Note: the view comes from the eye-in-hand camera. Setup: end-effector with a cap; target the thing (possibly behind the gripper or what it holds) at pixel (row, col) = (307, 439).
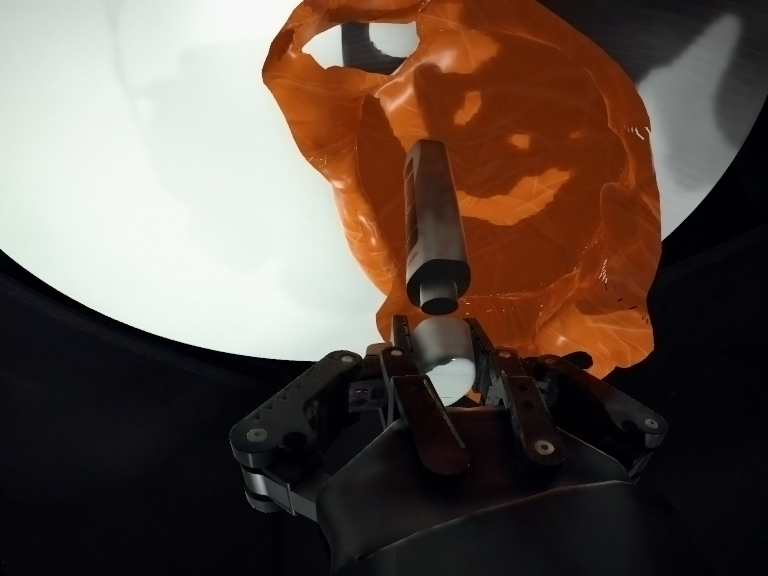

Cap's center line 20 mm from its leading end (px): (439, 384)
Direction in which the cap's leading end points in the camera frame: [0.02, -0.70, 0.71]
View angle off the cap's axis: 55°
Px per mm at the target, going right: 2.1
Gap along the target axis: 17 mm
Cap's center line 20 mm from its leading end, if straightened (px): (438, 388)
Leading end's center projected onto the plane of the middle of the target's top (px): (434, 315)

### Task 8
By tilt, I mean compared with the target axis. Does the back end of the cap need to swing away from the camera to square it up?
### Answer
Yes

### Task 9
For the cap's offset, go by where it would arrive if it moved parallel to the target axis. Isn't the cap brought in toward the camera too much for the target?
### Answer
No

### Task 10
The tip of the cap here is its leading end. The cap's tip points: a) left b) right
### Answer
a

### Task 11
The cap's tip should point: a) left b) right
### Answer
b
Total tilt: 13°
